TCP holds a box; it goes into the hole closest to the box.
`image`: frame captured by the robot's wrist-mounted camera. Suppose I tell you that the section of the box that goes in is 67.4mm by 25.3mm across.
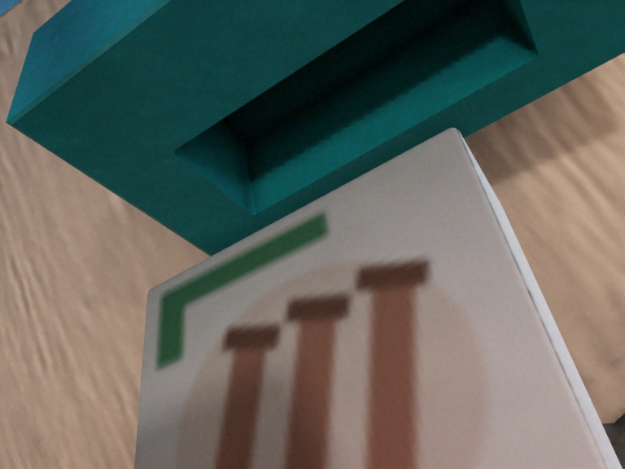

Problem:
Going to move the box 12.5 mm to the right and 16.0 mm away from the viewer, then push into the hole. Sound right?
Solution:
No. That move goes the wrong way. Move the box 12.5 mm to the right and 16.0 mm toward the viewer. Then slide it straight in.

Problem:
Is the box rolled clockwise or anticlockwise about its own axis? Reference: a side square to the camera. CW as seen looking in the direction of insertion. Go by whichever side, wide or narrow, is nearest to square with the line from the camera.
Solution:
anticlockwise
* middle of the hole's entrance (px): [351, 105]
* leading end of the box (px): [318, 247]
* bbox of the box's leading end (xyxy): [145, 122, 501, 332]
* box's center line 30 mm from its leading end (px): [344, 393]
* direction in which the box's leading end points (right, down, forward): [-0.14, -0.77, 0.62]
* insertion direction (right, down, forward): [-0.14, -0.77, 0.62]
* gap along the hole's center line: 19.6 mm
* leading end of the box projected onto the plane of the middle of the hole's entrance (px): [304, 176]
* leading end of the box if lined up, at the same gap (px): [372, 177]
